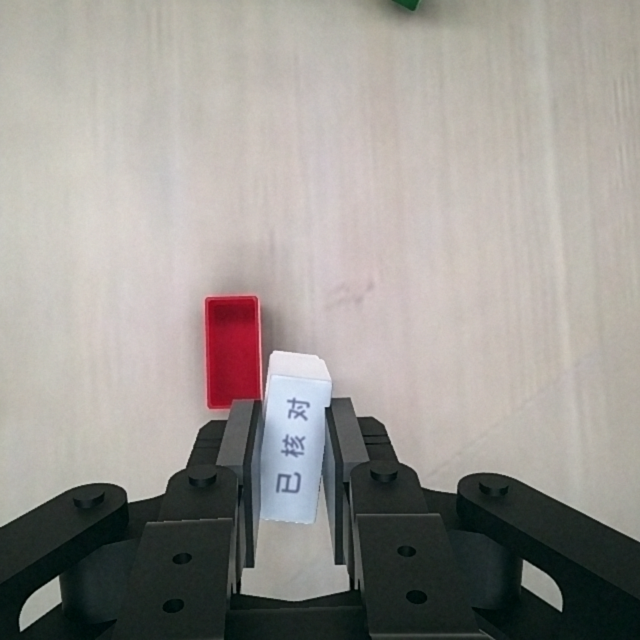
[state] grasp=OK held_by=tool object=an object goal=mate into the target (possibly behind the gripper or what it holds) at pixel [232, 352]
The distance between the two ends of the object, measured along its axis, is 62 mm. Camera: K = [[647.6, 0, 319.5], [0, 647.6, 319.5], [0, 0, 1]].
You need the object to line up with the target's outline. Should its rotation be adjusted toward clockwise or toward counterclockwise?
It should be adjusted toward counterclockwise.

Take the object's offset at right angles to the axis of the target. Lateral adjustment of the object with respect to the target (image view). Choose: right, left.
Left

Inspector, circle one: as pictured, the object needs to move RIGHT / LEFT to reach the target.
Left

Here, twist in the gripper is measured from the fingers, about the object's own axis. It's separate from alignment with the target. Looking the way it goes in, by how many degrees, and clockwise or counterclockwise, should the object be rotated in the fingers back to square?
It should be rotated 8° counterclockwise back to square.

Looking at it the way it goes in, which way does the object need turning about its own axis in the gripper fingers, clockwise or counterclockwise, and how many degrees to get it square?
8° counterclockwise

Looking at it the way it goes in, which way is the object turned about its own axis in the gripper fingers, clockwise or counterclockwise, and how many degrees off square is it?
8° clockwise

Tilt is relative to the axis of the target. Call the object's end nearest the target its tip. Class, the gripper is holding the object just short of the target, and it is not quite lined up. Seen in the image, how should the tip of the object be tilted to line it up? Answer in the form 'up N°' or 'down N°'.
down 5°

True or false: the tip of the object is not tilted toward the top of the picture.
False

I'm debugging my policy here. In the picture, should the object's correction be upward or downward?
Upward
